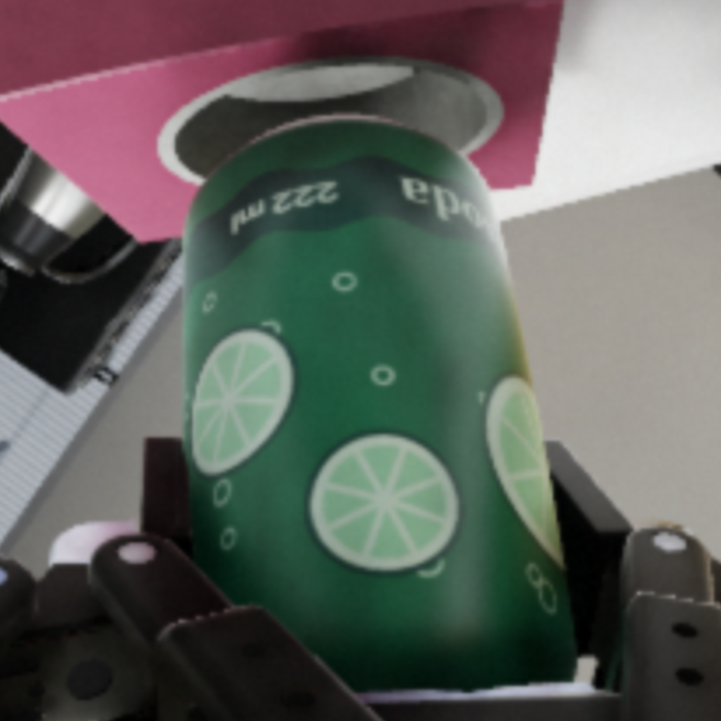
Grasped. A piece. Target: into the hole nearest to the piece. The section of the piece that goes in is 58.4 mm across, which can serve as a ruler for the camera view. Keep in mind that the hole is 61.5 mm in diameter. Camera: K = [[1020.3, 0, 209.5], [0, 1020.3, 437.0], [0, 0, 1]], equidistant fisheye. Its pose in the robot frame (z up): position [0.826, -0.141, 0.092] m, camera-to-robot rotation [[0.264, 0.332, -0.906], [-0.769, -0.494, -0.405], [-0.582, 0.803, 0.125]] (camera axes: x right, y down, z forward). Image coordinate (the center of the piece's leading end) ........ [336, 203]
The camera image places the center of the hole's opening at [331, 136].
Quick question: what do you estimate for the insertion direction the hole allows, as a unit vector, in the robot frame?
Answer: [-0.45, 0.51, -0.73]

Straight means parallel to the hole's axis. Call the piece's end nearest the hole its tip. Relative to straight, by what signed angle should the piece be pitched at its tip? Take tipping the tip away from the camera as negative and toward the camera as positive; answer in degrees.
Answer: +22°

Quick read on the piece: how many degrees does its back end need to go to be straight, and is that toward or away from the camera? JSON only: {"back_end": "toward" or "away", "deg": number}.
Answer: {"back_end": "away", "deg": 22}

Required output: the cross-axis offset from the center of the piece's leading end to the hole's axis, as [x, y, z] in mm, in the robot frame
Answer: [-0.2, -0.8, -0.4]

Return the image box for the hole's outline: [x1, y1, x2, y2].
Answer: [174, 65, 487, 191]

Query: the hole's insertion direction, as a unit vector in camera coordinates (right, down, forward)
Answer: [-0.09, -0.99, 0.11]

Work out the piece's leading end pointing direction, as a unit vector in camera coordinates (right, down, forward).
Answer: [-0.01, -0.88, 0.48]

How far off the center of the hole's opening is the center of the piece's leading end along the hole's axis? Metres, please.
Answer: 0.0141 m

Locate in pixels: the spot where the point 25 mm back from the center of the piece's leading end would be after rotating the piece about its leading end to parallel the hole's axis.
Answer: [352, 330]

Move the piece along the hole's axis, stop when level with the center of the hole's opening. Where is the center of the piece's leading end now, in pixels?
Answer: [327, 135]

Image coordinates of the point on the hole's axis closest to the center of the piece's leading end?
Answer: [340, 203]
